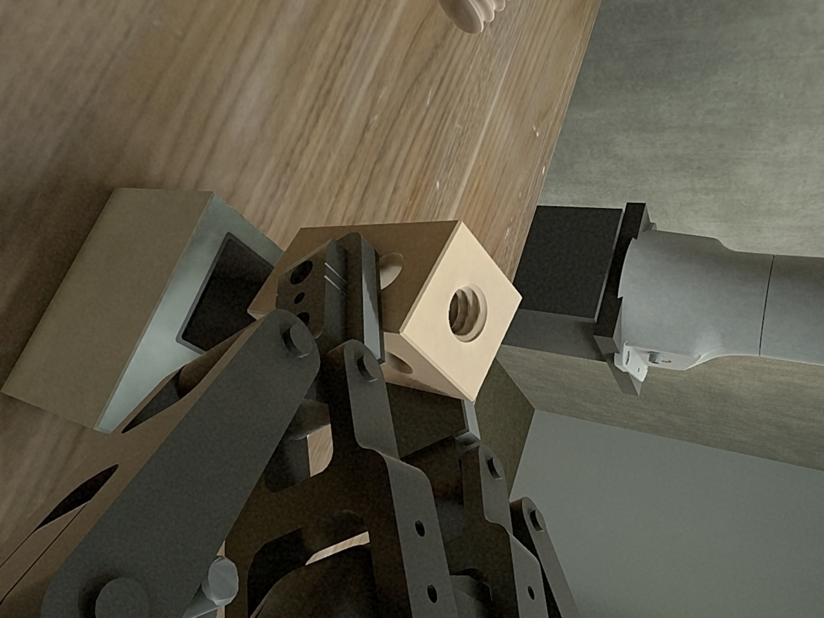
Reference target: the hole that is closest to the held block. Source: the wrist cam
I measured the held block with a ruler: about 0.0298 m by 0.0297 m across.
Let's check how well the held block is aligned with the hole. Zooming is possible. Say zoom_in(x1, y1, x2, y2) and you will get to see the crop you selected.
zoom_in(10, 40, 500, 530)
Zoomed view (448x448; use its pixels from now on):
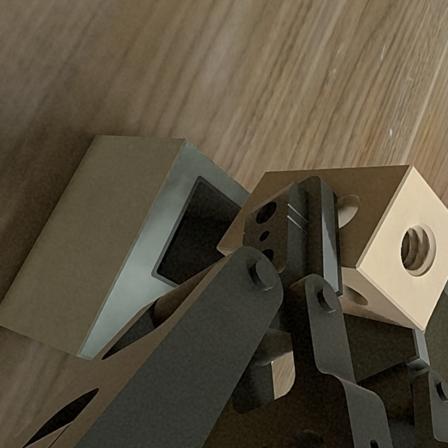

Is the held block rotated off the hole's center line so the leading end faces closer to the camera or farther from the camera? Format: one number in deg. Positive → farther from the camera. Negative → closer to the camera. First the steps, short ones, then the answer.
If it were straight, the held block would be seen about 49° from end-on
It's seen about 35° from end-on
Its tail end leans 49 - 35 = 14° closer to the camera, so its leading end points farther from the camera
Answer: 14

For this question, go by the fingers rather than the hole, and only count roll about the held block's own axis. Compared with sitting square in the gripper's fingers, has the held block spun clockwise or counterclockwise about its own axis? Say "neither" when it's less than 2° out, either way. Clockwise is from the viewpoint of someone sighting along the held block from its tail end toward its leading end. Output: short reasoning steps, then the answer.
Across its leading end, its midline runs from (249, 274) to (295, 199)
Square in the fingers, that would run from (249, 275) to (295, 198)
So it's rolled about 1° clockwise
Answer: neither

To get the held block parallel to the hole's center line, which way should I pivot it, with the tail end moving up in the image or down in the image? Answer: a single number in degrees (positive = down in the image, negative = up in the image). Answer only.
2

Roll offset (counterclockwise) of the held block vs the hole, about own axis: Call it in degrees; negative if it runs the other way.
-8

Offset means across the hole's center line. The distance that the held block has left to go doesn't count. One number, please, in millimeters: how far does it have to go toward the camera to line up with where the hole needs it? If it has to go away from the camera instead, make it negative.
+12.9 mm

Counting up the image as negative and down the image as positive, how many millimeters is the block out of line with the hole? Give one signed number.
-6.8 mm

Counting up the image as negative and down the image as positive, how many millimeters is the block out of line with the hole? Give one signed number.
-6.8 mm

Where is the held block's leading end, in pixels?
(273, 236)

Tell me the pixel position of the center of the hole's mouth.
(212, 247)

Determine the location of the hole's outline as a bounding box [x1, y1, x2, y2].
[155, 180, 259, 308]

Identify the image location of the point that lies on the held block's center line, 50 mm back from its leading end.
(385, 246)

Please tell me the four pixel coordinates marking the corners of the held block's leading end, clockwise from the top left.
(265, 170), (323, 225), (280, 299), (214, 248)

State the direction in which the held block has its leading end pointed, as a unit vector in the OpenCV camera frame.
[-0.70, -0.07, 0.71]

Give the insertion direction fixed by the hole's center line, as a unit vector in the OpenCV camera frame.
[-0.84, -0.13, 0.52]

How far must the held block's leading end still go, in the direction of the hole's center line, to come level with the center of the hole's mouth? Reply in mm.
12.5 mm

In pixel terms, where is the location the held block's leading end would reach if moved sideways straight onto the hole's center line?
(241, 252)

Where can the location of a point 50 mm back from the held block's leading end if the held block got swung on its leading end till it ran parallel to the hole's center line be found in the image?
(410, 257)

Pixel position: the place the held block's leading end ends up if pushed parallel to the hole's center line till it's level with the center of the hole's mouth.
(244, 231)

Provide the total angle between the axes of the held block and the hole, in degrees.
14°
